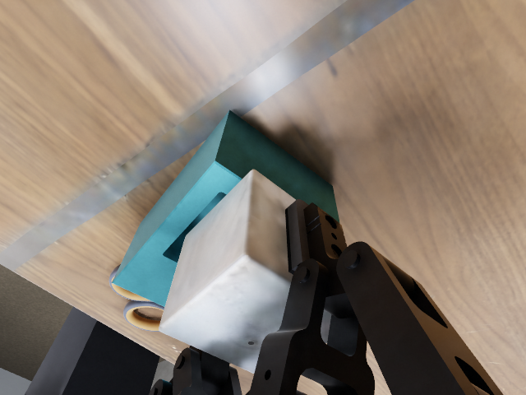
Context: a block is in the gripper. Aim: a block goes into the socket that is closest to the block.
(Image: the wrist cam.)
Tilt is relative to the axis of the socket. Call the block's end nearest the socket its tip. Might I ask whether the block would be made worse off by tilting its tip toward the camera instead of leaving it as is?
No
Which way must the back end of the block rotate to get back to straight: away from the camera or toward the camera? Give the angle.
Away from the camera, 2°
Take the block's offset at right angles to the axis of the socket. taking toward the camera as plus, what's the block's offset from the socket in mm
+18.6 mm
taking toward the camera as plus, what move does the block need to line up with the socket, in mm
-18.6 mm
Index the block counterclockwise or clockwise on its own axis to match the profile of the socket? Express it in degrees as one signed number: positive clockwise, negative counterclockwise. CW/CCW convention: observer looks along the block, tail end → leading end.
-2
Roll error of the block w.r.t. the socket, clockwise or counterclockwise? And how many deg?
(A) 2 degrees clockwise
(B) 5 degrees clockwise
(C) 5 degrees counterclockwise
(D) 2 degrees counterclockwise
A
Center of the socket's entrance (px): (234, 251)
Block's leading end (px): (260, 232)
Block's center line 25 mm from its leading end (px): (258, 270)
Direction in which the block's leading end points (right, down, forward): [0.02, -0.59, 0.81]
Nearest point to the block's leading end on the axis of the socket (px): (234, 255)
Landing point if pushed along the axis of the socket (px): (260, 228)
